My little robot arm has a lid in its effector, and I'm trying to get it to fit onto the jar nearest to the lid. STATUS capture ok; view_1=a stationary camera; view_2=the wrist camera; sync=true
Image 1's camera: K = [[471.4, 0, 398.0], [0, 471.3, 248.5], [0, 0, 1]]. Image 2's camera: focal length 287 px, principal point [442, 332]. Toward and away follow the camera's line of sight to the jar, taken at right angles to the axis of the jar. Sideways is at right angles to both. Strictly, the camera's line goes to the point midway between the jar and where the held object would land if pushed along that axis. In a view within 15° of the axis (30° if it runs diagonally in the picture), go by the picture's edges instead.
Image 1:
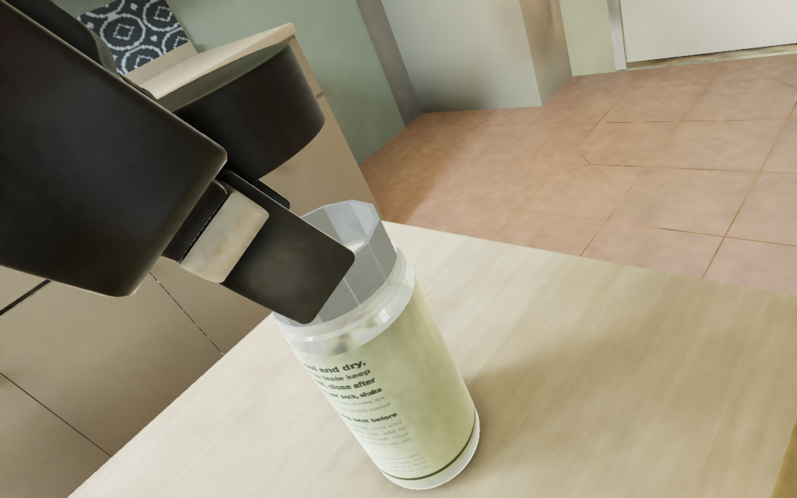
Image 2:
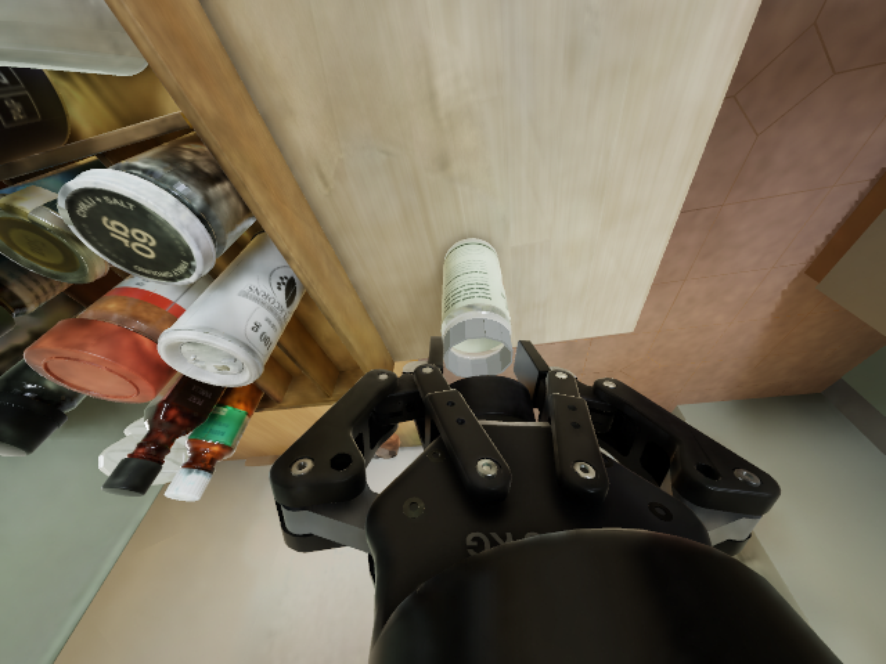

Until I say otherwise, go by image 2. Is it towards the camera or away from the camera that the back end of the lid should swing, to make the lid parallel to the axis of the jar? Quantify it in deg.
Towards, 0.3°
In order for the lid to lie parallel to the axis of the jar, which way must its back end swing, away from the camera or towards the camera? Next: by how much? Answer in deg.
Towards, 0.3°
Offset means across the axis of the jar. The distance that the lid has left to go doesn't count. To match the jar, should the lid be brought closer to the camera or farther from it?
Farther
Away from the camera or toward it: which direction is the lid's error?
Toward the camera.
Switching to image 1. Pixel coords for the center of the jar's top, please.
[313, 241]
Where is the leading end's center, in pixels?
[242, 159]
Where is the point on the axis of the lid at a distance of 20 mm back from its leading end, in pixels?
[197, 86]
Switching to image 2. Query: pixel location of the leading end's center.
[482, 401]
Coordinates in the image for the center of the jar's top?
[478, 359]
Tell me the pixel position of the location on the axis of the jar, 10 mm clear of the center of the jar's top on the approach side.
[479, 373]
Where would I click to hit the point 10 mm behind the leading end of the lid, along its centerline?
[484, 419]
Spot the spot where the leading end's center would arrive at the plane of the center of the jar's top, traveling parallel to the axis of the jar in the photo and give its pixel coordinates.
[478, 354]
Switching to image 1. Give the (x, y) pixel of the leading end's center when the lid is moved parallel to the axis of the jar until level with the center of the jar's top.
[299, 251]
